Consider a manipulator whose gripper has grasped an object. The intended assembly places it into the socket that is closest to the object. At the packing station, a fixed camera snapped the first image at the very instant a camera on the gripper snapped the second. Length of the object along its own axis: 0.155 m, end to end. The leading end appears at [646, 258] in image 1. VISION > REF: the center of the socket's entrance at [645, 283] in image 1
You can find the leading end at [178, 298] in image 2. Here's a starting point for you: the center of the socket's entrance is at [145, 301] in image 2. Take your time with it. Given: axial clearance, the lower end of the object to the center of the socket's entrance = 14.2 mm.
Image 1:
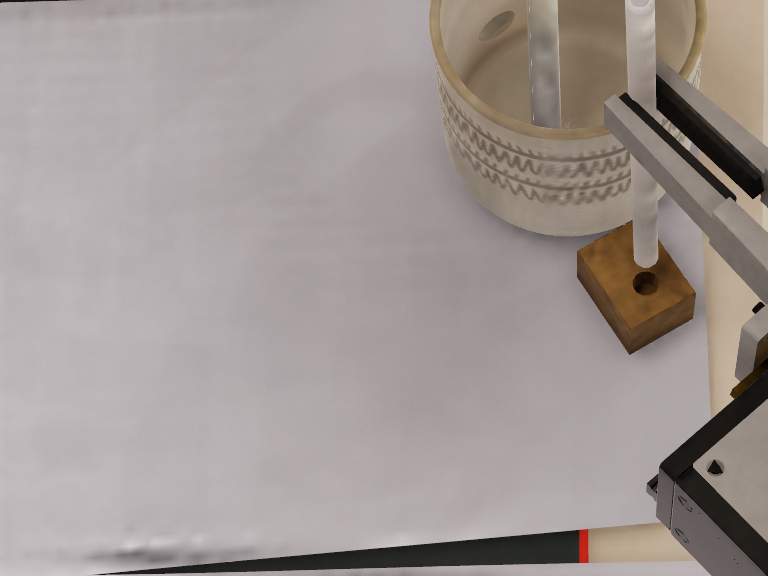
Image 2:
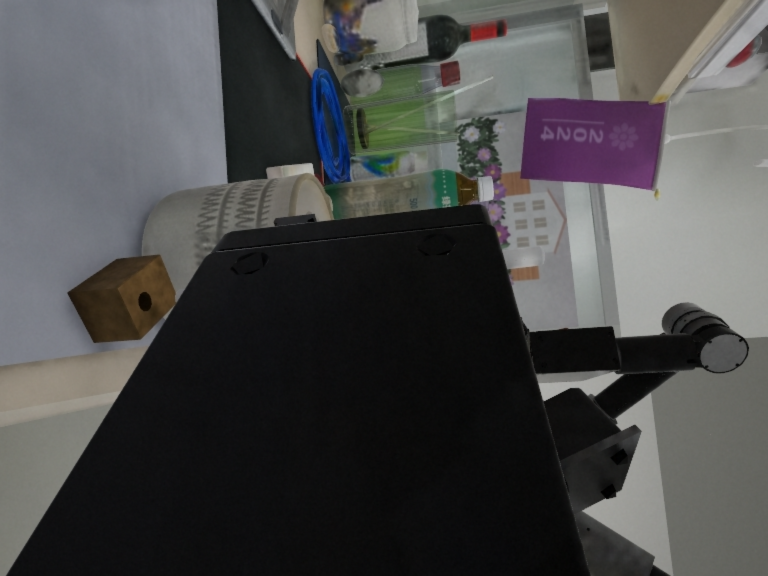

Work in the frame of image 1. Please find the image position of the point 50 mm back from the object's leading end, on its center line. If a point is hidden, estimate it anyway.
[644, 186]
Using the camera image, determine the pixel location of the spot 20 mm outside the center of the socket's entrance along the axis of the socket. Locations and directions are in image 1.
[647, 259]
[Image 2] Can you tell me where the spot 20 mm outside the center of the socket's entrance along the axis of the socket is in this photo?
[187, 298]
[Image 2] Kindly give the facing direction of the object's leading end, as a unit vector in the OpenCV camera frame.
[-0.99, 0.11, 0.10]
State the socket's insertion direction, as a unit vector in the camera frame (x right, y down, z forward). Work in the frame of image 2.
[-0.99, 0.08, 0.15]
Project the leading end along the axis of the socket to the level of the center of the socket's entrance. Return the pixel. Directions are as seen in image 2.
[149, 301]
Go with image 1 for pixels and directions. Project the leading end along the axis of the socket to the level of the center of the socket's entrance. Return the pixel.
[644, 275]
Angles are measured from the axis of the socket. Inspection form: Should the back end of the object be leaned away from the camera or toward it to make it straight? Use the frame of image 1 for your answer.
The back end should be leaned 2° toward the camera.
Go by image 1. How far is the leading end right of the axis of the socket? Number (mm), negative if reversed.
-0.4
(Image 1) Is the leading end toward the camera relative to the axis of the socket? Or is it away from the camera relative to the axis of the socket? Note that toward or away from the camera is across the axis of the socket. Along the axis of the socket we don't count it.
Away
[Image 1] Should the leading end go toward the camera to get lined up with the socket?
Yes
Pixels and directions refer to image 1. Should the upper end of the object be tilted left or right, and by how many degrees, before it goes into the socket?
Right, 2 degrees
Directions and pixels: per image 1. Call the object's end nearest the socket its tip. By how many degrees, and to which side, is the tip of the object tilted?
2° to the right
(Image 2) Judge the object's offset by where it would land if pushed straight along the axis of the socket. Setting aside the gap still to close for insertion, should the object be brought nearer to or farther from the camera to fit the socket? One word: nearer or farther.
nearer
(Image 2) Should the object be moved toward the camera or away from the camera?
toward the camera
